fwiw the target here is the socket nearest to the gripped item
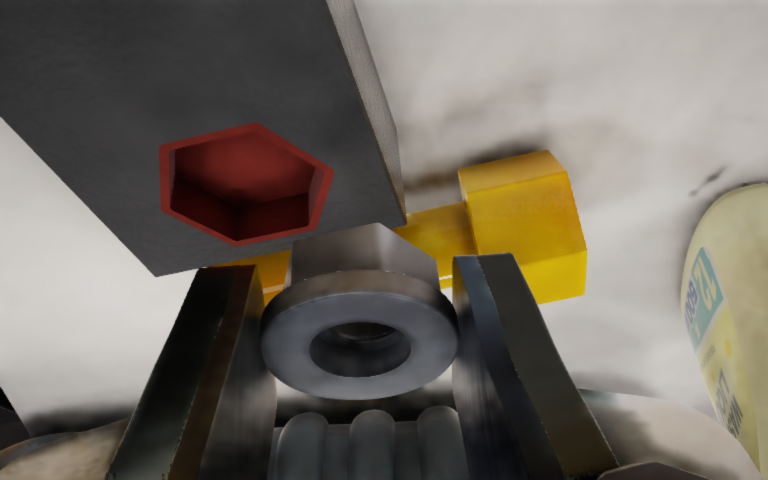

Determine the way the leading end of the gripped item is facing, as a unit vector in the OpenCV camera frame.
[-0.06, -0.75, 0.66]
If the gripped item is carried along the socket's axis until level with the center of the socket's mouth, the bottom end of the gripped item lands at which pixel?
(351, 173)
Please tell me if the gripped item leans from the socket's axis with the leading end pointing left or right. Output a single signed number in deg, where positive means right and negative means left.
1
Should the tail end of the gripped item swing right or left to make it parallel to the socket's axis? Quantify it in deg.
1 degree right
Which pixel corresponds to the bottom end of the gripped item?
(356, 274)
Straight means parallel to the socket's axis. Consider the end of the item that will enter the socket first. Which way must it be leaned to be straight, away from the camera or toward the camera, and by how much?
Toward the camera, 5°
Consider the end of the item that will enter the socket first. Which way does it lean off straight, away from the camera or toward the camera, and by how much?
Away from the camera, 5°
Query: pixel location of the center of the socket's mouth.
(244, 191)
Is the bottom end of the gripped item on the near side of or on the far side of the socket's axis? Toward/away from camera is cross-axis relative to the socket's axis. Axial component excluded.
near side
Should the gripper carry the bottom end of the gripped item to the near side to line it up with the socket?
no
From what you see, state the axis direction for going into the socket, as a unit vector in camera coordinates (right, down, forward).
[-0.07, -0.80, 0.59]
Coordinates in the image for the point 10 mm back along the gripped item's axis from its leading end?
(359, 339)
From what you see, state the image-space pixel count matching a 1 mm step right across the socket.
6.9
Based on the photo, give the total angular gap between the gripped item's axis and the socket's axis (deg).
5
